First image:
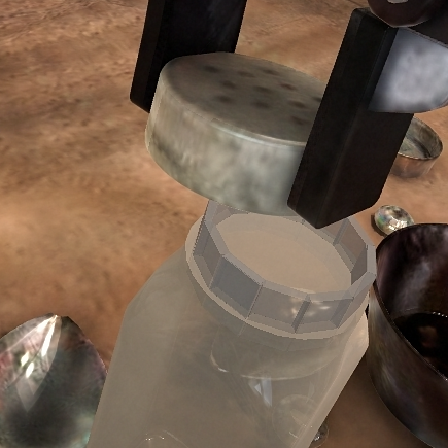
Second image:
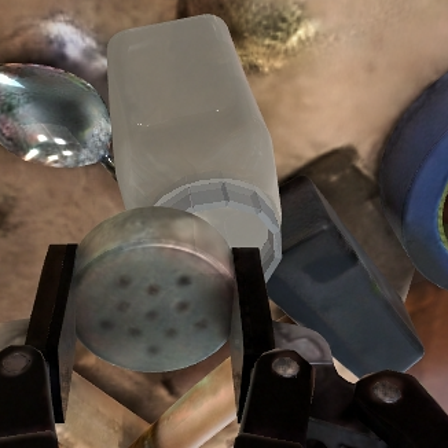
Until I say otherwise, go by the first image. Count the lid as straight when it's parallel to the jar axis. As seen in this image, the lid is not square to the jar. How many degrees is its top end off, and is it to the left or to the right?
3 degrees, to the left
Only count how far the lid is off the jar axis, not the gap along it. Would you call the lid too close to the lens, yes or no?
No
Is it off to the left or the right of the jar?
left
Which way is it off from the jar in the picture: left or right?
Left
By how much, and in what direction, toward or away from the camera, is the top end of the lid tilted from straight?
7° away from the camera
